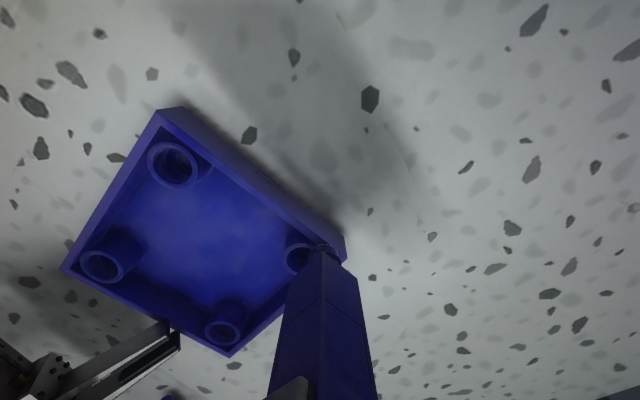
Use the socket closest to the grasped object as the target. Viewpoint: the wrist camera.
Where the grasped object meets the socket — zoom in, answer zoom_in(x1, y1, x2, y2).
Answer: zoom_in(240, 190, 430, 380)
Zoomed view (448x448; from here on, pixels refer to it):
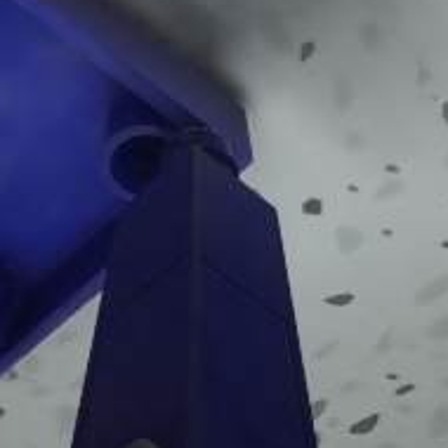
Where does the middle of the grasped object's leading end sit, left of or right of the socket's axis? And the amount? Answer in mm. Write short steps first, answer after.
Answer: Leading end at (197, 154), socket at (147, 166)
Gap along the axis ≈ 11.8 mm
Pushed straight in, it lands at (197, 132)
Its miss has a component of 48.7 px right
Scale that way ≈ 3.05 px/mm
Offset = 48.7 / 3.05 = 16.0 mm
Answer: right, 16.0 mm
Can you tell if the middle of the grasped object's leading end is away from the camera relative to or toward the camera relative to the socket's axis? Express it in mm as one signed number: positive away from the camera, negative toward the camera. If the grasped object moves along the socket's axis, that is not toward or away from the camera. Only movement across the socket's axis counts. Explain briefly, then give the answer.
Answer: Leading end at (197, 154), socket at (147, 166)
Gap along the axis ≈ 11.8 mm
Pushed straight in, it lands at (197, 132)
Its miss has a component of 35.5 px toward the camera
Scale that way ≈ 2.51 px/mm
Offset = 35.5 / 2.51 = 14.1 mm
Answer: -14.1
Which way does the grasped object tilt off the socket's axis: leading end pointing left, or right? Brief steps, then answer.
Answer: Leading end at (197, 154)
50 mm back along its center line: (195, 282)
If it were straight, that would be at (201, 289)
The difference has a component of 6.5 px left
At about 4.39 px/mm, that's 6.5 / 4.39 = 1.5 mm
Its rear end leans asin(1.5 / 50) = 2° that way, so its leading end points right
Answer: right
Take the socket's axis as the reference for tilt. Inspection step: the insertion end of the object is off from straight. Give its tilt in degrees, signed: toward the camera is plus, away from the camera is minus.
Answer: -2°
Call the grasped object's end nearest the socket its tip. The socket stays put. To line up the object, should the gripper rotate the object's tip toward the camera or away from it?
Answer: Rotate the tip 2° toward the camera.
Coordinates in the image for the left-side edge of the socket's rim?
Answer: (109, 165)
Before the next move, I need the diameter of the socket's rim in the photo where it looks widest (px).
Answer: 75 px
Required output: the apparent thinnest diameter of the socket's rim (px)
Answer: 60 px
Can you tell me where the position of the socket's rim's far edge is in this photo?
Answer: (146, 196)
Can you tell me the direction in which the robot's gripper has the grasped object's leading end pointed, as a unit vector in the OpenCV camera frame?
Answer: [0.02, -0.37, 0.93]
